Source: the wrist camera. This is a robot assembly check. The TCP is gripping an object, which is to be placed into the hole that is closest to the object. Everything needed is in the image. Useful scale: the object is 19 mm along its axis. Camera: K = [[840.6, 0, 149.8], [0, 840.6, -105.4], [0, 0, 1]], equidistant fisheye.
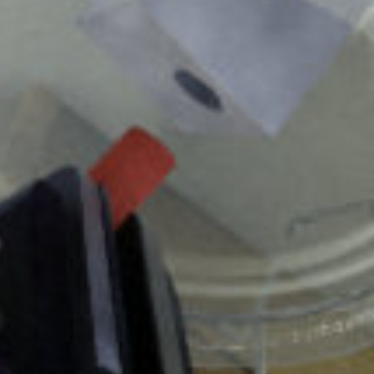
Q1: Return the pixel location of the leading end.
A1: [154, 144]
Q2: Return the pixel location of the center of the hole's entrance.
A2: [197, 90]
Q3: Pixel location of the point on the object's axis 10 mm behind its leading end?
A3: [113, 191]
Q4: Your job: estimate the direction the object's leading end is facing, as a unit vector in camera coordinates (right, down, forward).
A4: [0.64, -0.65, 0.42]
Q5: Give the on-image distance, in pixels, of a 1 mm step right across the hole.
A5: 6.3
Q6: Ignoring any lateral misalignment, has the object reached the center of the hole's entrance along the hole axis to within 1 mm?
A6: no
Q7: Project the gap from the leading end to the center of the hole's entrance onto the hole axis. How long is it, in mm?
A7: 11 mm
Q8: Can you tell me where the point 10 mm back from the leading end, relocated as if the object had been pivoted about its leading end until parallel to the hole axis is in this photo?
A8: [113, 192]
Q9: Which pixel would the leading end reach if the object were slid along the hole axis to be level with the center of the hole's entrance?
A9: [196, 95]
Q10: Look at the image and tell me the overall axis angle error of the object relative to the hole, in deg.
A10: 0°
